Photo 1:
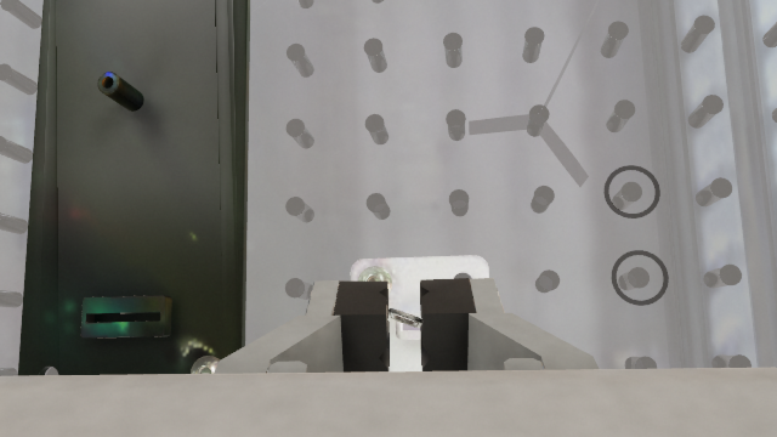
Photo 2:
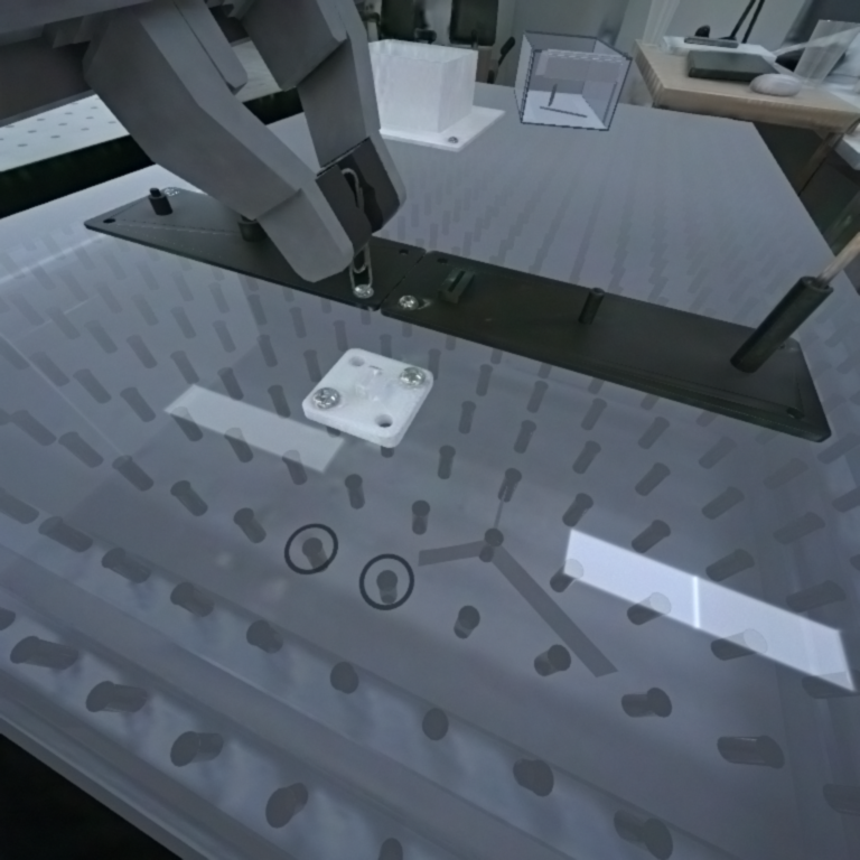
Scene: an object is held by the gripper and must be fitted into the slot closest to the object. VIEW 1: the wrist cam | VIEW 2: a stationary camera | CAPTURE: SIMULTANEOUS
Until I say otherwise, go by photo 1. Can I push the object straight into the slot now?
Not yet. Tilt the object's back end 5° to the left, pivoting on its leading end. Twist it 21° anticlockwise, as seen from its back end. Then guide it straight in.
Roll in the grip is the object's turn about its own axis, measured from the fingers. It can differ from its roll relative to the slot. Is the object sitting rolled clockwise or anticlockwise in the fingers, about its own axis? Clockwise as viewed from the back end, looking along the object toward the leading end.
Clockwise
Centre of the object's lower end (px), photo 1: (404, 321)
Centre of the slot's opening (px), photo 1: (417, 326)
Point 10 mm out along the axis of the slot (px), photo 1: (415, 325)
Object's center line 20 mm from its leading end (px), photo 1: (404, 317)
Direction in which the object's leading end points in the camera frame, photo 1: [0.03, 0.18, 0.98]
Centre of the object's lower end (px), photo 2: (363, 294)
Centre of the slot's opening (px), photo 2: (370, 376)
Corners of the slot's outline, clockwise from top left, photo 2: (373, 368), (378, 370), (366, 386), (361, 384)
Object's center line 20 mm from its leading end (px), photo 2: (355, 230)
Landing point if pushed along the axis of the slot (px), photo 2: (371, 376)
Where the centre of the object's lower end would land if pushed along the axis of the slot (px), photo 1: (416, 324)
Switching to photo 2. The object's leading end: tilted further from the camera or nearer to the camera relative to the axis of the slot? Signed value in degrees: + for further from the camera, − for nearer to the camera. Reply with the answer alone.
+5
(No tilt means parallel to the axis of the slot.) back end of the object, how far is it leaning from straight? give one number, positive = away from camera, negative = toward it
-5°
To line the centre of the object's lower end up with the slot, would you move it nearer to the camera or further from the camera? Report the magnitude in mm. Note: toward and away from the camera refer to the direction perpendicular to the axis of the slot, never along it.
0.2 mm nearer
